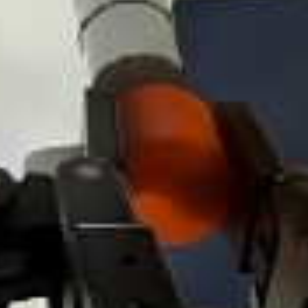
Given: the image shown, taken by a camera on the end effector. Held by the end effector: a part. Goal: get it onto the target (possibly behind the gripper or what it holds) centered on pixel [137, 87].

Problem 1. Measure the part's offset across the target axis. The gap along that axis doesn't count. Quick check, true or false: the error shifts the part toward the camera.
False
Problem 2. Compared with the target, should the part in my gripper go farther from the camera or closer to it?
It should go closer to the camera.
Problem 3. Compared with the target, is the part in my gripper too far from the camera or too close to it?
It's too far from the camera.
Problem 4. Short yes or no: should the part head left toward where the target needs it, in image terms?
Yes
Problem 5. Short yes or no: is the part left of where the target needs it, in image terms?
No
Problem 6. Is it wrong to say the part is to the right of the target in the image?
No
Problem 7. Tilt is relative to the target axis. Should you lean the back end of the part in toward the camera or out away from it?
away
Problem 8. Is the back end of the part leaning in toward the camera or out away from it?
toward
